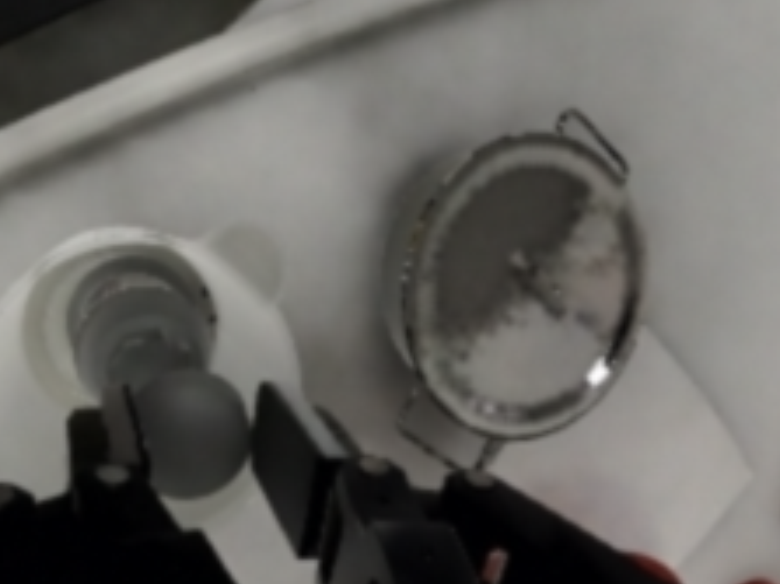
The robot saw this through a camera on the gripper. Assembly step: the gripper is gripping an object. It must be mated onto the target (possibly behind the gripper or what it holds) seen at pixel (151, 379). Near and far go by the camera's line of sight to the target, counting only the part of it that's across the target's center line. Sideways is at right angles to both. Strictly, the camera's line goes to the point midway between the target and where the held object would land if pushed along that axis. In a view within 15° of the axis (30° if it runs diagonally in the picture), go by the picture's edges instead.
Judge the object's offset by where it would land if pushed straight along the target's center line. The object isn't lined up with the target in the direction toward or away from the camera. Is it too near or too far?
Too far
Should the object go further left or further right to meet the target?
left
